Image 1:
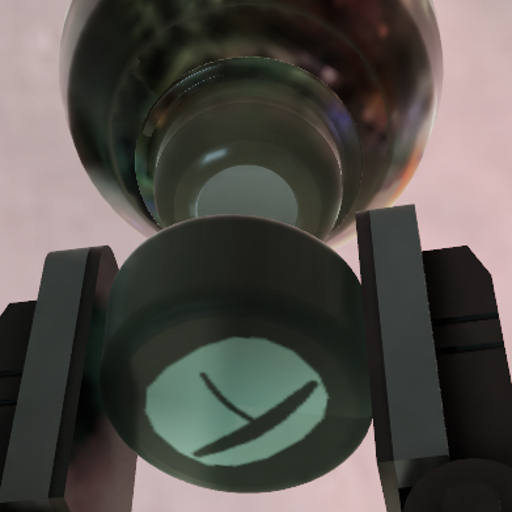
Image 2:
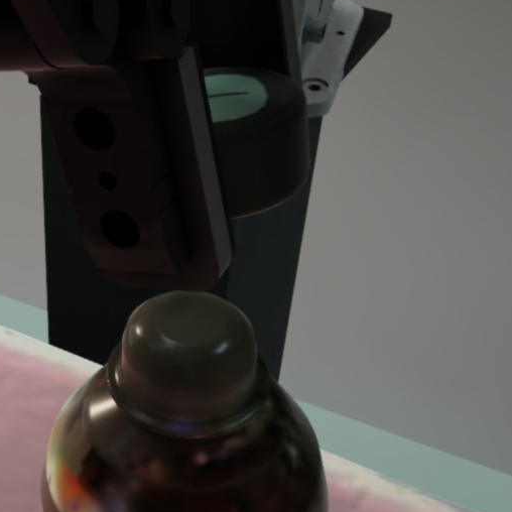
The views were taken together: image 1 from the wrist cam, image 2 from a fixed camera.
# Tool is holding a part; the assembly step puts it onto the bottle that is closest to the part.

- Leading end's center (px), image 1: [240, 310]
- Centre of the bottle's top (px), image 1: [246, 210]
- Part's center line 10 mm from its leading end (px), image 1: [236, 370]
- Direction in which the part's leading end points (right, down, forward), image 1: [0.05, -0.53, 0.85]
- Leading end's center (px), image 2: [219, 182]
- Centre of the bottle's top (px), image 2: [191, 320]
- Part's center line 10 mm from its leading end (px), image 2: [216, 127]
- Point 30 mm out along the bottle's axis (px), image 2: [202, 188]
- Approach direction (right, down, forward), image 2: [-0.01, 0.76, 0.65]
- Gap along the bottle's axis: 32.8 mm
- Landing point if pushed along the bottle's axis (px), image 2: [205, 329]
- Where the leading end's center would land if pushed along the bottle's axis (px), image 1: [249, 186]
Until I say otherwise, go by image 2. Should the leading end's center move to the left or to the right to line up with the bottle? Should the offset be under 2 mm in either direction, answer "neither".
Left
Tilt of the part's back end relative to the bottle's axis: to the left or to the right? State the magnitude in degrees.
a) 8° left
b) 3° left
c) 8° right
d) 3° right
a
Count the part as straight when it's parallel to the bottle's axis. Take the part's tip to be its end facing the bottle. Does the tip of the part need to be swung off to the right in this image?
No.
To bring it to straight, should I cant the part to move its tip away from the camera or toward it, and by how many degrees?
Tip away from the camera, 5°
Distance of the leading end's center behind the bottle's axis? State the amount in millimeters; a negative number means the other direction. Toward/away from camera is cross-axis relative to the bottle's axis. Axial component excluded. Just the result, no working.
-2.2
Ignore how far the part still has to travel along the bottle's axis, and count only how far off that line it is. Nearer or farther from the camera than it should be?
nearer
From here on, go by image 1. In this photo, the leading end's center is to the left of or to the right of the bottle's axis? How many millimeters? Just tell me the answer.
0.2 mm right
